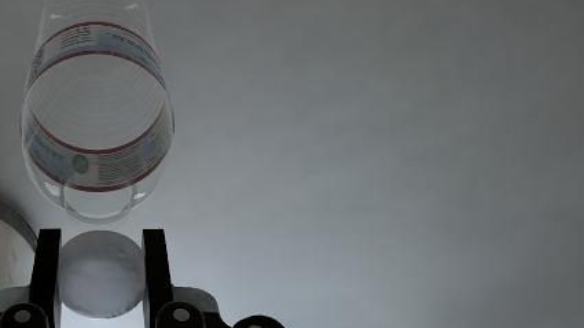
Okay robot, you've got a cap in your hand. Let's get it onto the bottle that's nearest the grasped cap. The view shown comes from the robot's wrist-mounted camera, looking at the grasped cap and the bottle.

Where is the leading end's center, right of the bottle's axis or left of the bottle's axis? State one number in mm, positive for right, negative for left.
+1.6

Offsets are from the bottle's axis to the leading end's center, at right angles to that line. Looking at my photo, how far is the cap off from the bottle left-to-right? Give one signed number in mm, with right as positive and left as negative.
+1.6 mm

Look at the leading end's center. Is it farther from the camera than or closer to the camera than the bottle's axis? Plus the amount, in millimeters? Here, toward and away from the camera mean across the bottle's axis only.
6.8 mm farther

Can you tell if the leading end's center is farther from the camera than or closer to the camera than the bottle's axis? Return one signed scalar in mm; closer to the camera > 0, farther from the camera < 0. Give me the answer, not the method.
-6.8
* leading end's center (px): (101, 264)
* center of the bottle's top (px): (97, 209)
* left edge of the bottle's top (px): (63, 209)
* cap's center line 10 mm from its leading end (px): (100, 286)
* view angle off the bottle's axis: 35.8°
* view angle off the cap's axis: 40.6°
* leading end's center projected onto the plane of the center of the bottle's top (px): (101, 226)
